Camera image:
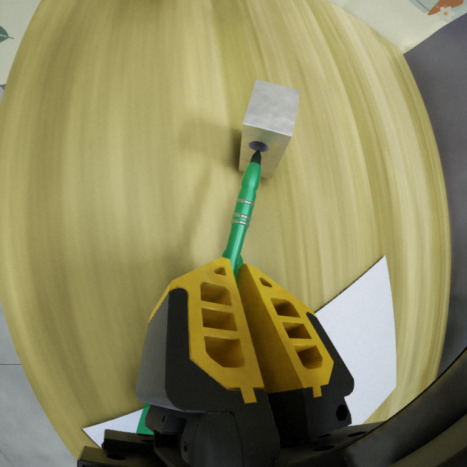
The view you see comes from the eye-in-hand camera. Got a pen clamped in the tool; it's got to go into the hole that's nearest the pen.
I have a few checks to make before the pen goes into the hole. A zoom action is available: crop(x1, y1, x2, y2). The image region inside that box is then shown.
crop(210, 120, 310, 220)
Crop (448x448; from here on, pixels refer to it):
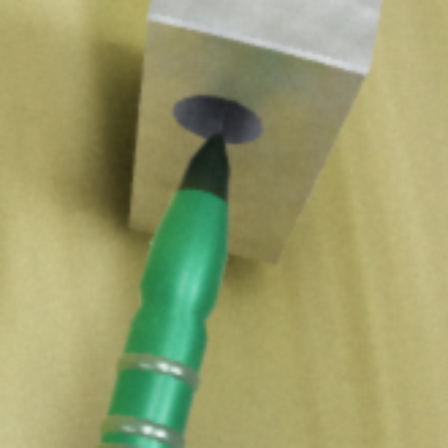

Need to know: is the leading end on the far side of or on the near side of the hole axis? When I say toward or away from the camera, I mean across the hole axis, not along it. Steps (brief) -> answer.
Leading end at (217, 136), hole at (217, 120)
Gap along the axis ≈ 0.1 mm
Pushed straight in, it lands at (217, 136)
Its miss has a component of 15.7 px to the far side
Scale that way ≈ 4.13 px/mm
Offset = 15.7 / 4.13 = 3.8 mm
So: far side
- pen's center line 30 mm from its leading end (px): (157, 374)
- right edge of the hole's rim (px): (262, 132)
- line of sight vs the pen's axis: 61°
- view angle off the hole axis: 61°
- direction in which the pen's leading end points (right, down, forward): [0.24, -0.96, 0.14]
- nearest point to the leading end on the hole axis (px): (217, 120)
